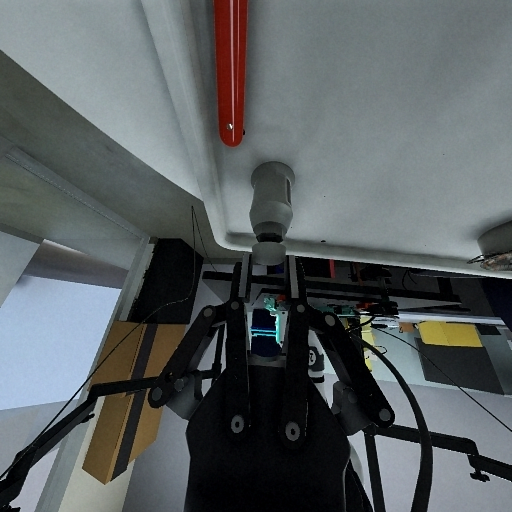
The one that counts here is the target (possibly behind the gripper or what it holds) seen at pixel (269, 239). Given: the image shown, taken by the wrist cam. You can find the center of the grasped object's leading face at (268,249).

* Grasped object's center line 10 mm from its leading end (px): (268,260)
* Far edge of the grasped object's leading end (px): (268,256)
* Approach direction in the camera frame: [0.08, -0.92, 0.38]
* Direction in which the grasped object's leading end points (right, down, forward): [0.06, -0.92, 0.38]
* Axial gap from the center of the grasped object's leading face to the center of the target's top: 9 mm
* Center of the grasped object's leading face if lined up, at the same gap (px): (269,248)
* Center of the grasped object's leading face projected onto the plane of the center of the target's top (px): (269,240)
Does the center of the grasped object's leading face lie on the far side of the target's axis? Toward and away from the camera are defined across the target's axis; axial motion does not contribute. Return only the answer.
Yes
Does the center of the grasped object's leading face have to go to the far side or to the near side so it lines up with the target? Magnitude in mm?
Near side, 3 mm
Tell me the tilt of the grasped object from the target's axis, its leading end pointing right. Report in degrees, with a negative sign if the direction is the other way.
-1.1
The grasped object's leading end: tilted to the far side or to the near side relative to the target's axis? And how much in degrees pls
Near side, 0.3°
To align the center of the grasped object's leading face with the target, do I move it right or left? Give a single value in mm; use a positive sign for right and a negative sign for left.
0
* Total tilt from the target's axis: 1.1°
